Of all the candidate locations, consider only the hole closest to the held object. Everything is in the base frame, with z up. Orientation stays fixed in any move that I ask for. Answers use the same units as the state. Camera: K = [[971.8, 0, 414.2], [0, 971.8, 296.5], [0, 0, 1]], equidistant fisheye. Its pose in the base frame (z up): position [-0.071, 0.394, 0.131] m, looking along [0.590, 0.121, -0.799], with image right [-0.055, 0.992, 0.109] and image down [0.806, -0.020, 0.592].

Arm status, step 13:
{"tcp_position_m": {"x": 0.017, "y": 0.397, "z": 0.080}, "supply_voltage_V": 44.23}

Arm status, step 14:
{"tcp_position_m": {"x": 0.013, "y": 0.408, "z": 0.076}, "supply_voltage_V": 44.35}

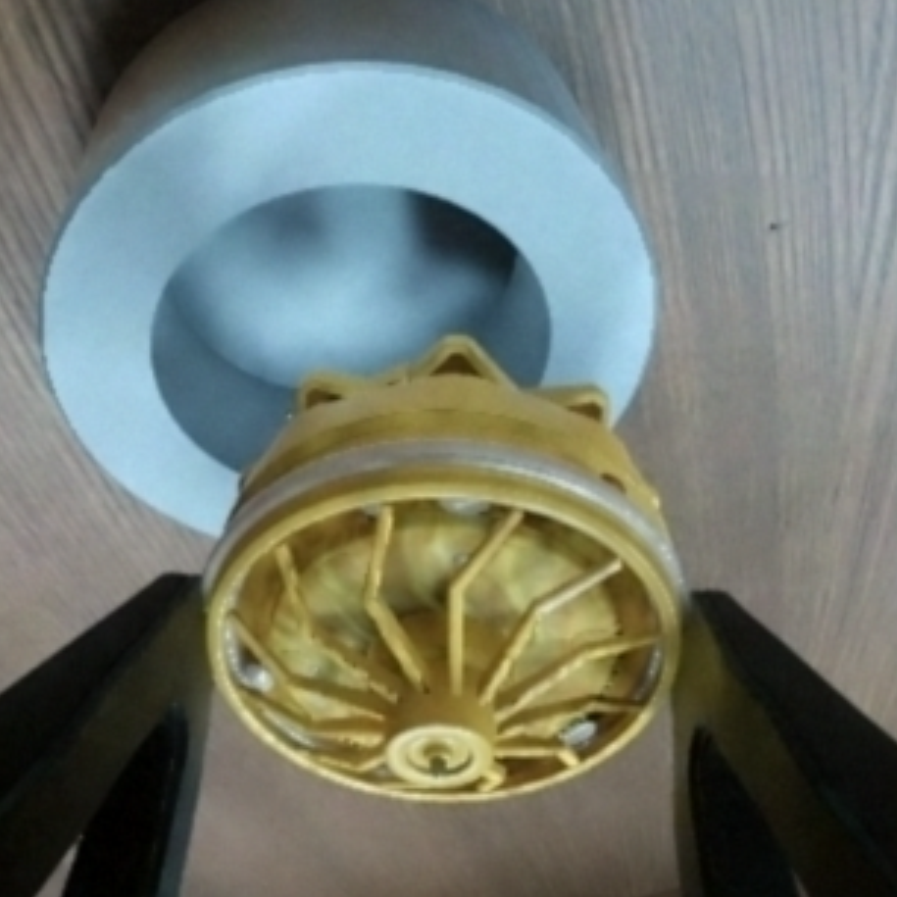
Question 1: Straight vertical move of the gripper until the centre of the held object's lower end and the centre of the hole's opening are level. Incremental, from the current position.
{"x": 0.000, "y": 0.000, "z": -0.020}
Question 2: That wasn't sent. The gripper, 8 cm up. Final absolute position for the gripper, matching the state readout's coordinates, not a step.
{"x": 0.013, "y": 0.408, "z": 0.156}
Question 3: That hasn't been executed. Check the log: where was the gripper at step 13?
{"x": 0.017, "y": 0.397, "z": 0.080}
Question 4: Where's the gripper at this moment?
{"x": 0.013, "y": 0.408, "z": 0.076}
